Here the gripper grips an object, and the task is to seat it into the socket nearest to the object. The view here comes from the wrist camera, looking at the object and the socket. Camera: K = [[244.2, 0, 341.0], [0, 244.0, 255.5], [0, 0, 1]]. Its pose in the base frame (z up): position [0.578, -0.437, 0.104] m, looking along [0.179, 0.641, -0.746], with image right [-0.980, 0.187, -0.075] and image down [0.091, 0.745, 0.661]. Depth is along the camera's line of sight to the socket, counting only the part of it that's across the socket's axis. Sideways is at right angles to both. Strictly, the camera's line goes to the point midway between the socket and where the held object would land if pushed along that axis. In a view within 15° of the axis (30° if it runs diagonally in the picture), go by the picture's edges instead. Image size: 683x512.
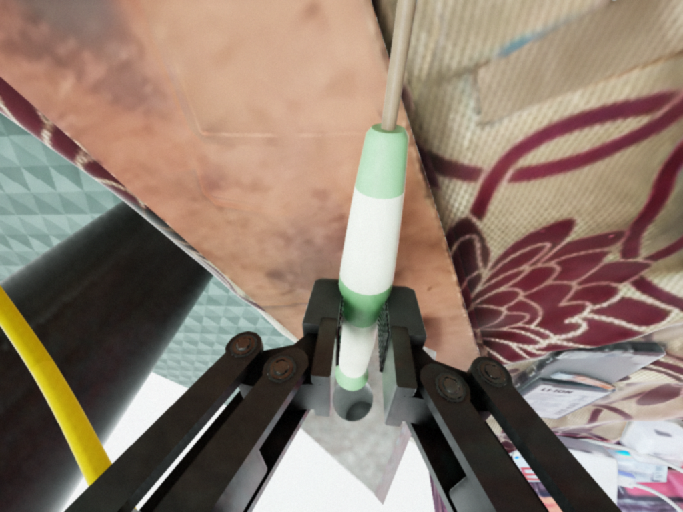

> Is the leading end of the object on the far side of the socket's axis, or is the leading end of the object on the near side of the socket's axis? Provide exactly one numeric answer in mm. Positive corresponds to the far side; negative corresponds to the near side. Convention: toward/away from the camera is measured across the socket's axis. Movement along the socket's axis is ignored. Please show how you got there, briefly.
Leading end at [351, 374], socket at [352, 397]
Gap along the axis ≈ 10.2 mm
Pushed straight in, it lands at [354, 383]
Its miss has a component of 11.3 px to the far side
Scale that way ≈ 2.21 px/mm
Offset = 11.3 / 2.21 = 5.1 mm
So: 5.1
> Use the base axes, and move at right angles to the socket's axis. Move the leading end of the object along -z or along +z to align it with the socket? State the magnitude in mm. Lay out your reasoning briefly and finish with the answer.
Move right ≈ -3.4 mm, along [-0.91, 0.00, -0.42]
Move to the far side ≈ -5.1 mm, along [0.42, 0.00, -0.91]
z: -3.4 × -0.42 + -5.1 × -0.91 = 6.1 mm
So: 6.1 mm +z
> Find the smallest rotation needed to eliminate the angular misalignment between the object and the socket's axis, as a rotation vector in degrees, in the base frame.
[2, 0, 13]
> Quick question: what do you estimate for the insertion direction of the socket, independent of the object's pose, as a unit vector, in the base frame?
[0.00, 1.00, 0.00]
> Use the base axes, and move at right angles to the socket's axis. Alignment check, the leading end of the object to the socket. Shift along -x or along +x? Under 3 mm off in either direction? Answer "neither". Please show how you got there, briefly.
Move right ≈ -3.4 mm, along [-0.91, 0.00, -0.42]
Move to the far side ≈ -5.1 mm, along [0.42, 0.00, -0.91]
x: -3.4 × -0.91 + -5.1 × 0.42 = 1.0 mm
So: neither
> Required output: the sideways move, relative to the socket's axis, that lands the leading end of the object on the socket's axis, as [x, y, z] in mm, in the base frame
[0.9, 0.0, 6.1]
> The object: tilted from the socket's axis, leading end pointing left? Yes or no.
yes
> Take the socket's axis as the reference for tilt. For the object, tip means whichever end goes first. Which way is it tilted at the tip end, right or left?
left
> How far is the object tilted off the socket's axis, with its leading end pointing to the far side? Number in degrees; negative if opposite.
7
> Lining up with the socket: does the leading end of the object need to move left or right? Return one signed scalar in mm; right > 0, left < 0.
-3.4
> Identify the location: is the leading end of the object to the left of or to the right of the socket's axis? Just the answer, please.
right
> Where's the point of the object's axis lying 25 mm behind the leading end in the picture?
[355, 349]
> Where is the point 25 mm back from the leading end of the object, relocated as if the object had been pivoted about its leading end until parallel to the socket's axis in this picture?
[341, 346]
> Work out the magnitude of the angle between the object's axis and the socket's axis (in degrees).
13
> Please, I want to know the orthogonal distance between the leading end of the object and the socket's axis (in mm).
6.1
